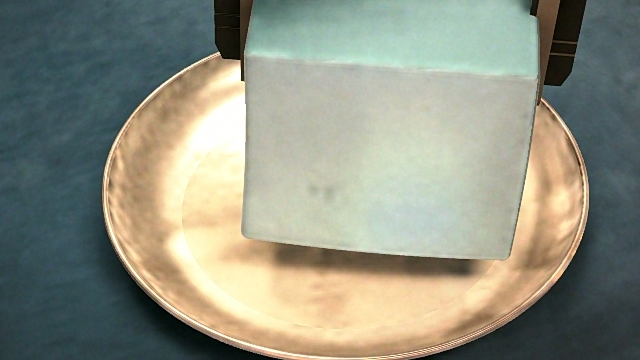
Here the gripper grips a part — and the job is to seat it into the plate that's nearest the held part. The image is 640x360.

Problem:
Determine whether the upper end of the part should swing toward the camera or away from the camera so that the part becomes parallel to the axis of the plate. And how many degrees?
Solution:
3° away
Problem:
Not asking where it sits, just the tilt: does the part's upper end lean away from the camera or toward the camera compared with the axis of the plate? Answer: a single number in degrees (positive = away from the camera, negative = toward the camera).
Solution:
-3
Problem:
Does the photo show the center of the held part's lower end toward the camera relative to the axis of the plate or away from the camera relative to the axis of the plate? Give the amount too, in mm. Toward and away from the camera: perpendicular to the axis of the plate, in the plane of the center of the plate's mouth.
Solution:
0.5 mm toward
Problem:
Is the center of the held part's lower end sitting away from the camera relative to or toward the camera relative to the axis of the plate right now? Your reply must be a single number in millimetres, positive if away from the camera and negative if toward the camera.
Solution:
-0.5
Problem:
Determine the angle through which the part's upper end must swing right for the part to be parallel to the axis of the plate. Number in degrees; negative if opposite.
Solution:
-2
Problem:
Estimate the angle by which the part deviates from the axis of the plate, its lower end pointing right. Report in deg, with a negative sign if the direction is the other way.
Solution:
-2
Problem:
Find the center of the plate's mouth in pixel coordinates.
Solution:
[344, 175]
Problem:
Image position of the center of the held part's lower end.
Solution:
[378, 163]
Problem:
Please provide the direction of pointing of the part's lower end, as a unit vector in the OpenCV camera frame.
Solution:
[-0.03, 0.69, 0.72]
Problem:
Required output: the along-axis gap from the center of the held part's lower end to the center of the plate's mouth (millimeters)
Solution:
5.1
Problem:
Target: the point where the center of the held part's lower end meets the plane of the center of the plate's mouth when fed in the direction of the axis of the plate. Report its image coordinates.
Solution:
[378, 177]
